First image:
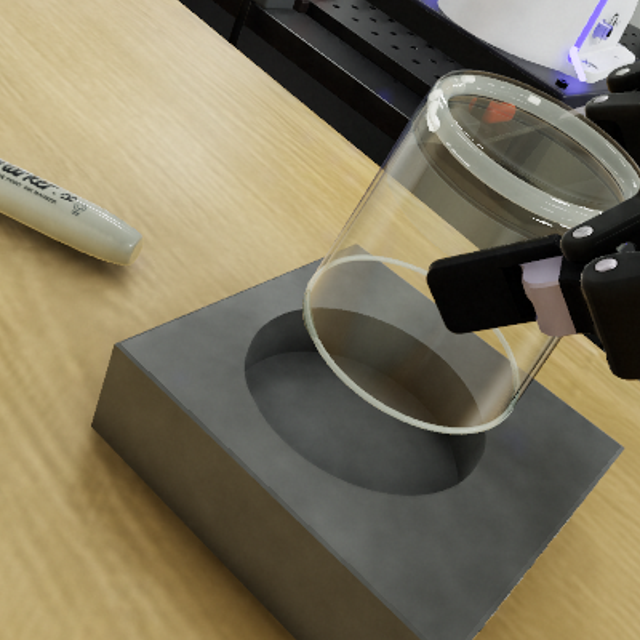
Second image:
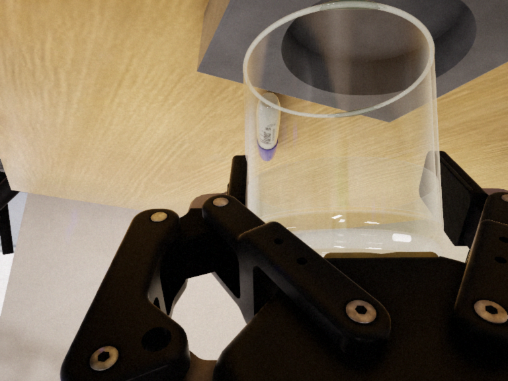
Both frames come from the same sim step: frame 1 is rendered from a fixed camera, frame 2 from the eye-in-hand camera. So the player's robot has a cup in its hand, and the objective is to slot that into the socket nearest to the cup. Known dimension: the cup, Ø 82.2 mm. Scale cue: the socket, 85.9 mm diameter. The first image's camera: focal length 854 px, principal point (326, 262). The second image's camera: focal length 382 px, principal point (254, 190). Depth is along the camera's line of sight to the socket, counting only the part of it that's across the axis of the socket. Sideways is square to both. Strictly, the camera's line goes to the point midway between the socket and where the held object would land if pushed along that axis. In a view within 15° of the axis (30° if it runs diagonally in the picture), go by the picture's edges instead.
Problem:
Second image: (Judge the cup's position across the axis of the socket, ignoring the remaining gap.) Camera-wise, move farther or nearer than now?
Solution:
Farther

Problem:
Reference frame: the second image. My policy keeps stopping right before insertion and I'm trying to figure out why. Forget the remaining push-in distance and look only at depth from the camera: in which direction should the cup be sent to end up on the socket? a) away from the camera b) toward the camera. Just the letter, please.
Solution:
a

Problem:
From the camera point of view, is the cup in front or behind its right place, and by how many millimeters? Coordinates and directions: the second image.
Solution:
In front, 10 mm

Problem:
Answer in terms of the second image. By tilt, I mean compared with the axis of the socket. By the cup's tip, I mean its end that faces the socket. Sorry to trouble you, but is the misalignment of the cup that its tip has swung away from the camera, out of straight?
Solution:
Yes

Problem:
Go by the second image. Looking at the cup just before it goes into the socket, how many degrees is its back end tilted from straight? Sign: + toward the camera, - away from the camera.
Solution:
+3.3°

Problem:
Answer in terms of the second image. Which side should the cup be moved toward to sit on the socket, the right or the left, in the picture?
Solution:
right

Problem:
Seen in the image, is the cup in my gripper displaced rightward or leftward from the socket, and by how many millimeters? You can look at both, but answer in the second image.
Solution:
Leftward, 17 mm

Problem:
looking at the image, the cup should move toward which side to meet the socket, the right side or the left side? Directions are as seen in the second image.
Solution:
the right side

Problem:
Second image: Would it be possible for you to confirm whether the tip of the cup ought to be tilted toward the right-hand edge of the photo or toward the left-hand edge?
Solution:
It ought to be tilted toward the right-hand edge.

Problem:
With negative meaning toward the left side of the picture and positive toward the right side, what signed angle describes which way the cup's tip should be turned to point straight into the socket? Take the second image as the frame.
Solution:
+3.5°
